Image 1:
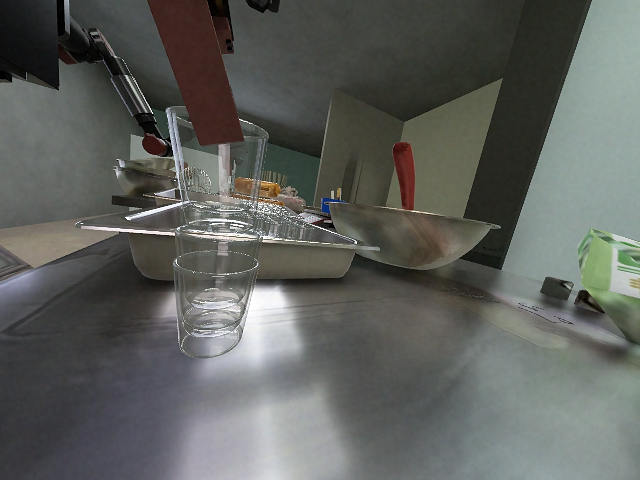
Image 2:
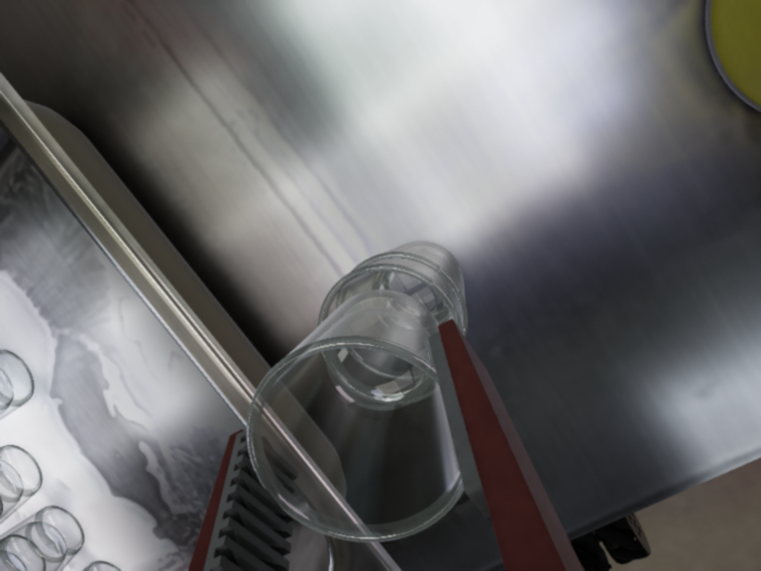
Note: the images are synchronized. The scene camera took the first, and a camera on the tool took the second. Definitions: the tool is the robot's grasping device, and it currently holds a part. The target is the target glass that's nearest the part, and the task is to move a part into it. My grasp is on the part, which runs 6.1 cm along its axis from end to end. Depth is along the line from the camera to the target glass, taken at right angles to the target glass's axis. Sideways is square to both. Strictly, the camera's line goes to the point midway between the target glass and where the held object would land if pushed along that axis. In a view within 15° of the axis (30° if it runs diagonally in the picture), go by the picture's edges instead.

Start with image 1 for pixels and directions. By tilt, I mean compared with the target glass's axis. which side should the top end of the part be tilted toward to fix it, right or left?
right
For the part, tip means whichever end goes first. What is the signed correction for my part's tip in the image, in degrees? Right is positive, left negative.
-5°
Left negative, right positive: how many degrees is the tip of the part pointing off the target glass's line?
5°
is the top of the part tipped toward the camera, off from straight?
yes
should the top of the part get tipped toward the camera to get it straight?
no
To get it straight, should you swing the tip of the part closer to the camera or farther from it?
closer
